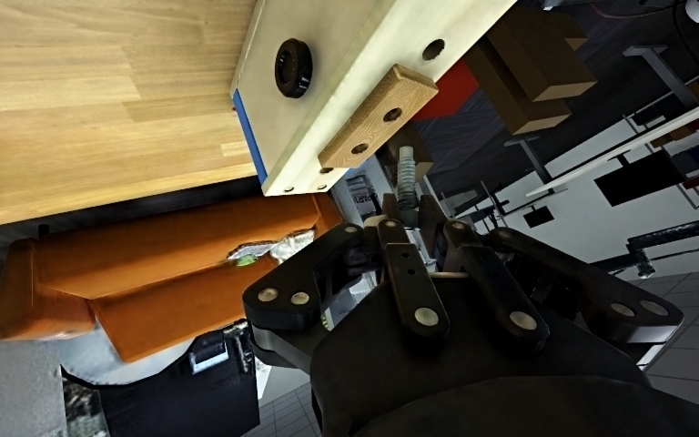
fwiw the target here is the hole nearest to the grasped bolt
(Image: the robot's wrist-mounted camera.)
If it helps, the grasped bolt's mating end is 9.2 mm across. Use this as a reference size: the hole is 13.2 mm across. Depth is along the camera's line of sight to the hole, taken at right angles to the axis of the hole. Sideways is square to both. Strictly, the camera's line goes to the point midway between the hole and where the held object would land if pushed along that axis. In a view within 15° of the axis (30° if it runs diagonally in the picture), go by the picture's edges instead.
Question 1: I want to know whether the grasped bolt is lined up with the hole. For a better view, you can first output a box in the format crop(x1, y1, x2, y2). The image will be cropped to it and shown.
crop(370, 90, 490, 210)
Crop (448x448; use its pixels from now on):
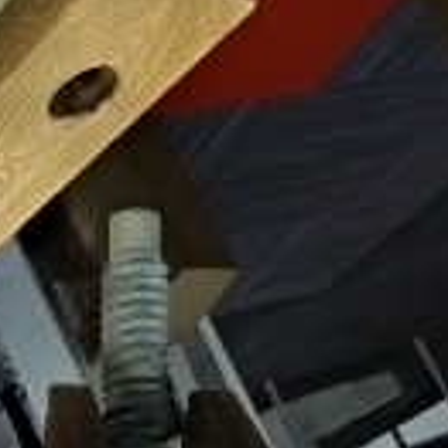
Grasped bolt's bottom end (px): (134, 217)
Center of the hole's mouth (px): (83, 94)
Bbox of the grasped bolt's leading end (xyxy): [109, 206, 159, 228]
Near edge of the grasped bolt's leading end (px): (129, 207)
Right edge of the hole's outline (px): (117, 74)
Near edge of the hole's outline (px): (75, 77)
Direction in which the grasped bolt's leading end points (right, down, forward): [0.03, -0.98, 0.18]
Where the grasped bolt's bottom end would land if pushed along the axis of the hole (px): (74, 100)
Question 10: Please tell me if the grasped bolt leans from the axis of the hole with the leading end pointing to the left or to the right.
Right
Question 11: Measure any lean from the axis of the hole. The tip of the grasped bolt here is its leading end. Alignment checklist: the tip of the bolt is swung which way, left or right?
right
